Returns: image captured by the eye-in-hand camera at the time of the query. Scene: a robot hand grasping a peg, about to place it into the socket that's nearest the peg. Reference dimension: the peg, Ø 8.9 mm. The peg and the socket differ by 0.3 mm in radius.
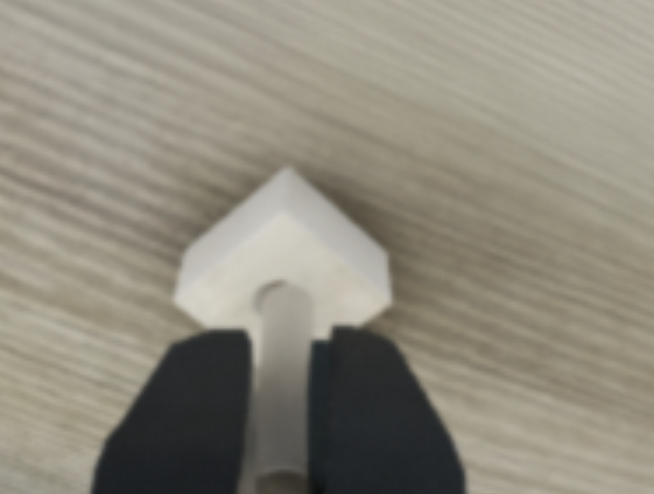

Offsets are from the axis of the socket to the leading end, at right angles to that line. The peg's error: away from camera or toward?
Toward the camera.
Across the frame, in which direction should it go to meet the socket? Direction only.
left
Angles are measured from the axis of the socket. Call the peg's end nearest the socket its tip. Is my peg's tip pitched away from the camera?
Yes.
